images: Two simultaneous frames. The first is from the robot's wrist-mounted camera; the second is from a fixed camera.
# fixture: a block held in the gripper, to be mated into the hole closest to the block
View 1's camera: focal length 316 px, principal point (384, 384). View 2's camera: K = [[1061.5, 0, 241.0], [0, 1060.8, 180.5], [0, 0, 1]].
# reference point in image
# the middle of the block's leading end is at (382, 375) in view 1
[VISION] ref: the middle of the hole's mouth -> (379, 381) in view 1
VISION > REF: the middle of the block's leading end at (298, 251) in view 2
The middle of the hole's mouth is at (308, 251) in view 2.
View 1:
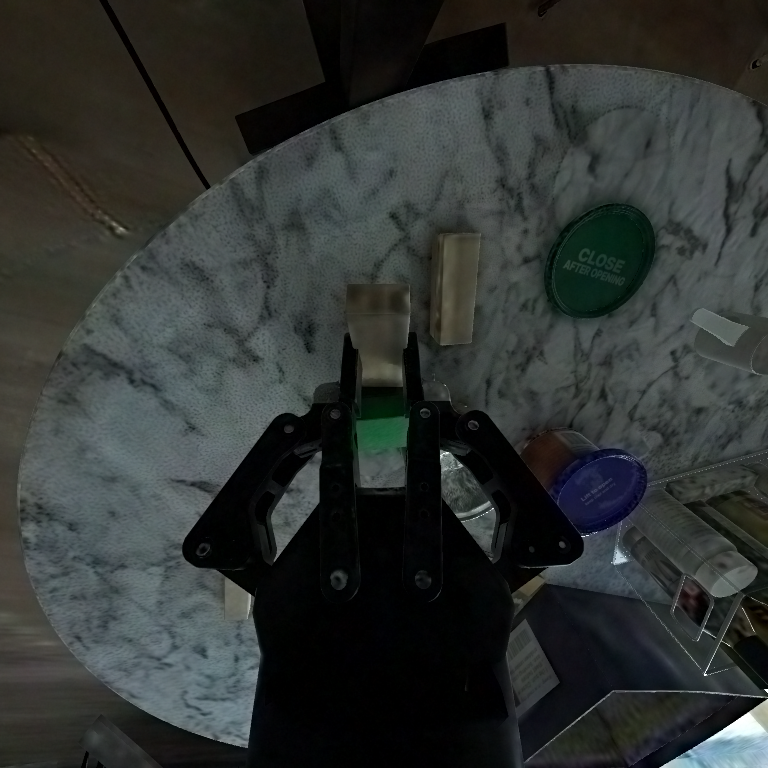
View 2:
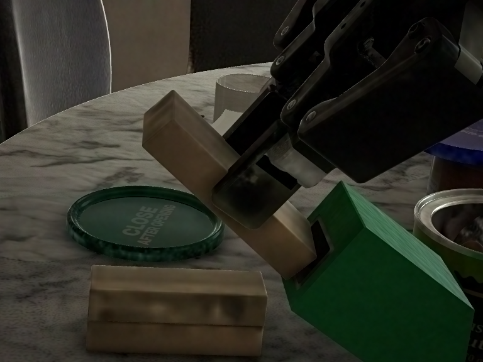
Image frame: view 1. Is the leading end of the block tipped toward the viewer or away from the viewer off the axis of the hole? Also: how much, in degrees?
9 degrees away
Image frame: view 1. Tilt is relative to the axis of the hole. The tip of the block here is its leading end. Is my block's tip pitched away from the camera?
Yes.
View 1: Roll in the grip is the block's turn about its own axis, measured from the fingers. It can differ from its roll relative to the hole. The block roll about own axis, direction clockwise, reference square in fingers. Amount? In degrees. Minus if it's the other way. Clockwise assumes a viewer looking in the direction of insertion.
+1
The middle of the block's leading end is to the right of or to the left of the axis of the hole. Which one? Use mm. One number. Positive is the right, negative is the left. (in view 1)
+2
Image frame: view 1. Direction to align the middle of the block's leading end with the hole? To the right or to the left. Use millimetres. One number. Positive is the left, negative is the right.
+2
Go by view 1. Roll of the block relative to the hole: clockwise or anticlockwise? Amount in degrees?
8 degrees clockwise
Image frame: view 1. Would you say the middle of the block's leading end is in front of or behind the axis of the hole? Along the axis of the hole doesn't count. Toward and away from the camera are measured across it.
Behind
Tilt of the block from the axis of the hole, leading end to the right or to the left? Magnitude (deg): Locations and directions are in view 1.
3 degrees right
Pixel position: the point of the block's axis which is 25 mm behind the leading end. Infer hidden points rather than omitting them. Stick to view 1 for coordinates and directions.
(381, 357)
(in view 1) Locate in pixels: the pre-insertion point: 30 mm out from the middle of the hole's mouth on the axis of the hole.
(381, 352)
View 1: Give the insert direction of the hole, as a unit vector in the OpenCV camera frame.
[-0.05, 0.51, 0.86]
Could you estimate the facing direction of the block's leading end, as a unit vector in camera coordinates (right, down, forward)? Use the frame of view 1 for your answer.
[0.02, 0.38, 0.93]
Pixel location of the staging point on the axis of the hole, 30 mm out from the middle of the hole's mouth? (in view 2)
(246, 204)
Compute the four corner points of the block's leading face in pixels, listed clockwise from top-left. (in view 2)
(280, 244), (310, 221), (318, 258), (286, 281)
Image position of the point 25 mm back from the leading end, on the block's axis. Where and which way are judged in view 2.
(254, 208)
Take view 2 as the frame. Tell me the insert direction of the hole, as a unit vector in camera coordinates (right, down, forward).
[0.77, 0.57, 0.30]
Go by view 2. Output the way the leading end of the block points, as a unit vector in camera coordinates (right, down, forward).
[0.66, 0.63, 0.40]
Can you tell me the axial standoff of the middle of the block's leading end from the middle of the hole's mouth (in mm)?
2
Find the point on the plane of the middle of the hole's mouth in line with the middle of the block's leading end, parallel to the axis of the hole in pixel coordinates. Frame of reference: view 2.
(302, 253)
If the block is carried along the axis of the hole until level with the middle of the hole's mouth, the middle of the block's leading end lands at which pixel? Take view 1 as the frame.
(382, 377)
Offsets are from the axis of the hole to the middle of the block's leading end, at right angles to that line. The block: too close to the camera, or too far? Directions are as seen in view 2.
Too far
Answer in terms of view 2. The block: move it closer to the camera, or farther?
Closer
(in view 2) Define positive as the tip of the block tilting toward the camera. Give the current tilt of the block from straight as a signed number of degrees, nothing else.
-7
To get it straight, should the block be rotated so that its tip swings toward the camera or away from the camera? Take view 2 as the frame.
Toward the camera
